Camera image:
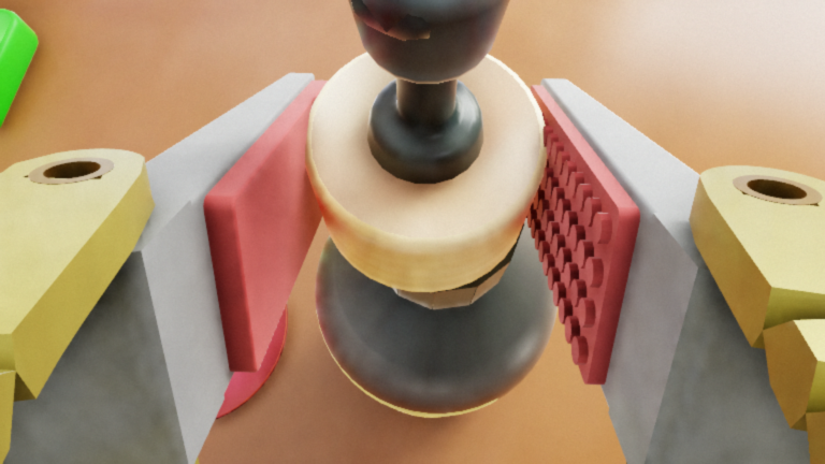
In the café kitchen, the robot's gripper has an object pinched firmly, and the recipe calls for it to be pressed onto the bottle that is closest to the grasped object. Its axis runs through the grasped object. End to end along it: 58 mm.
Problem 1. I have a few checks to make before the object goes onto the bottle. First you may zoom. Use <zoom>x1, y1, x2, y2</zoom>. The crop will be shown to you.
<zoom>240, 0, 640, 400</zoom>
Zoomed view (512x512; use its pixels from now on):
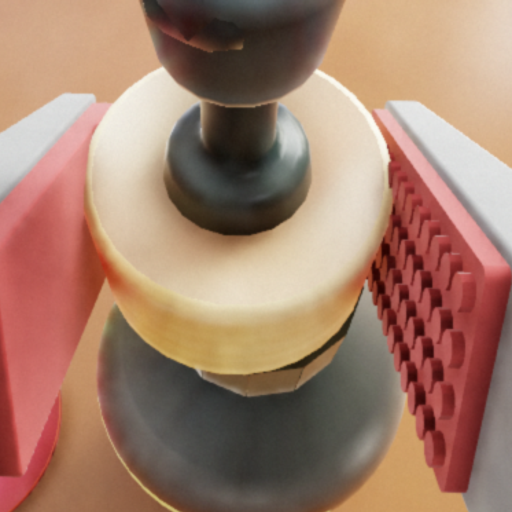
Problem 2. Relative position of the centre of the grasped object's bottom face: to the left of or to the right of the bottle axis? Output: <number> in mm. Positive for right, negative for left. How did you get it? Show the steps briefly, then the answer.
Leading end at (235, 254), bottle at (261, 274)
Gap along the axis ≈ 8.4 mm
Pushed straight on, it lands at (235, 273)
Its miss has a component of 25.9 px left
Scale that way ≈ 6.4 px/mm
Offset = 25.9 / 6.4 = 4.0 mm
Final answer: -4.0
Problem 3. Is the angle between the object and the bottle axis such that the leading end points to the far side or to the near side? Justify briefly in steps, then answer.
If it were straight, the object would be seen about 22° from end-on
It's seen about 27° from end-on
Its top leans 27 - 22 = 5° to the far side, so its leading end points to the near side
Final answer: near side
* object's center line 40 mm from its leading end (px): (239, 65)
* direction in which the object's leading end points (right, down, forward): [0.01, 0.39, 0.92]
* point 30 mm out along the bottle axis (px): (271, 187)
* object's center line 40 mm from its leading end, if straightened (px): (238, 95)
